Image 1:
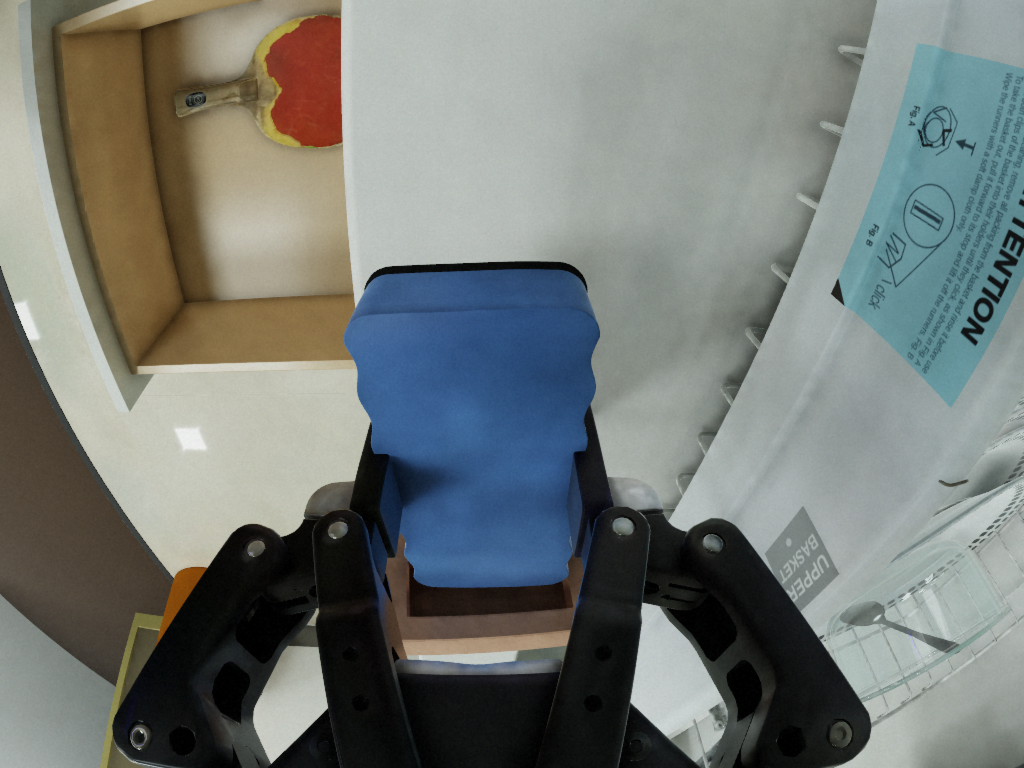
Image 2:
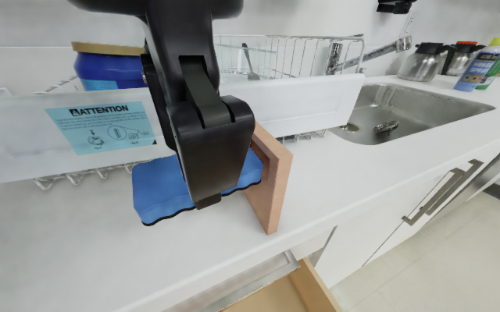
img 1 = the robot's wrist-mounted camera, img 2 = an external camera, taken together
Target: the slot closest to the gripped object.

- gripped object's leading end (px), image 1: [492, 561]
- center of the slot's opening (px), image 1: [488, 581]
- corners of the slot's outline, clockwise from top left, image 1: [406, 553], [561, 545], [575, 607], [405, 617]
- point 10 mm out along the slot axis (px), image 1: [488, 567]
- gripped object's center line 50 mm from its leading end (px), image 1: [484, 468]
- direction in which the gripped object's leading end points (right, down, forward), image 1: [0.01, 0.79, 0.61]
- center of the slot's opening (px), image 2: [255, 153]
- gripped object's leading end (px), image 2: [251, 158]
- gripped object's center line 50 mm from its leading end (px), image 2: [205, 172]
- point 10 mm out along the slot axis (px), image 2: [246, 155]
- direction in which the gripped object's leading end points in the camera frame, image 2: [0.87, -0.27, 0.40]
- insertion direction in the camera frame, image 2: [0.91, -0.23, 0.35]
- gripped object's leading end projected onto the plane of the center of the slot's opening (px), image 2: [253, 157]
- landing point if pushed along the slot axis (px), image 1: [492, 565]
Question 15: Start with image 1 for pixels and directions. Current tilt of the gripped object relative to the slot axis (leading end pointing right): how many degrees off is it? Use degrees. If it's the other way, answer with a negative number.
4
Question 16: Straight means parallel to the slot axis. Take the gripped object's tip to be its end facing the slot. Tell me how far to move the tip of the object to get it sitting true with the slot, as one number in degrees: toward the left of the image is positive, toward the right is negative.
4°
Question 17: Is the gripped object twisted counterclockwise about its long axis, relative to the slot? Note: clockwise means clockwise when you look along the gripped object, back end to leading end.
no
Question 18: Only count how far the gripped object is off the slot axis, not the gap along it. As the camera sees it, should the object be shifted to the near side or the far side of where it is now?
the near side
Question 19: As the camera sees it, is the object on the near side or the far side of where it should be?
the far side
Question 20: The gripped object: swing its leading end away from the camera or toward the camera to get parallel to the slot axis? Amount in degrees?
0°
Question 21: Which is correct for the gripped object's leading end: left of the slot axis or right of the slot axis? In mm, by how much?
right, 1.2 mm
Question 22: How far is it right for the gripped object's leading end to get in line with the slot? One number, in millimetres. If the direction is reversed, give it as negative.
-1.2
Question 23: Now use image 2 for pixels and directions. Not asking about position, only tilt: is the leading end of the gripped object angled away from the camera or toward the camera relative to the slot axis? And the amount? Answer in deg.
away, 3°
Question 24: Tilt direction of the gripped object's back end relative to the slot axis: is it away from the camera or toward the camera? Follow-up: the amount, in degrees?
toward, 3°
